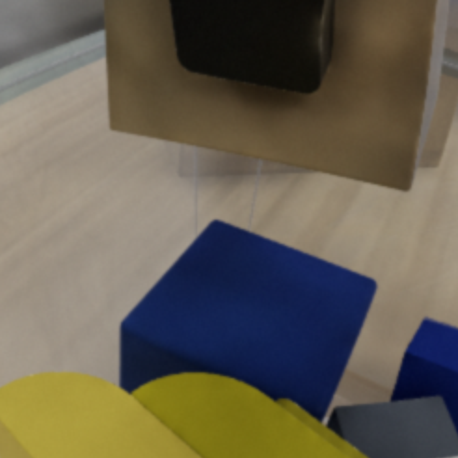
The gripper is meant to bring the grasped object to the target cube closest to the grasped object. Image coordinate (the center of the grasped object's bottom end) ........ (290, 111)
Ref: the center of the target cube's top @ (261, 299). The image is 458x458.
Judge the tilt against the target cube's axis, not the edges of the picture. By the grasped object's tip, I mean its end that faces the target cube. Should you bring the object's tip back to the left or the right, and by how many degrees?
The left, 8°
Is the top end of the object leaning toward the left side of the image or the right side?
Left side
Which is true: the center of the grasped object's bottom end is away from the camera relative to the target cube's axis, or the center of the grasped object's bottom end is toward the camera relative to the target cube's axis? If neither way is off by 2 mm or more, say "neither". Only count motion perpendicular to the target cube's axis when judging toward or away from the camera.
neither
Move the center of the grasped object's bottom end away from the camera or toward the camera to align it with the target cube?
toward
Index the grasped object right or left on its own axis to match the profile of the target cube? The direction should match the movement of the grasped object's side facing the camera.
right
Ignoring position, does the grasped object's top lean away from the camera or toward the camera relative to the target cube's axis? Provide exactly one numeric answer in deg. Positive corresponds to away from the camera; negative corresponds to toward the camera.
6
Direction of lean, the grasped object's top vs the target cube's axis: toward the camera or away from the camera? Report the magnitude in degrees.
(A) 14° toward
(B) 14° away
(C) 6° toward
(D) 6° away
D
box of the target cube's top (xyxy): [117, 214, 380, 415]
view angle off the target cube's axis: 47°
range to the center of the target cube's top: 14.3 cm
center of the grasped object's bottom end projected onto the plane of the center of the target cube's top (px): (253, 294)
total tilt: 10°
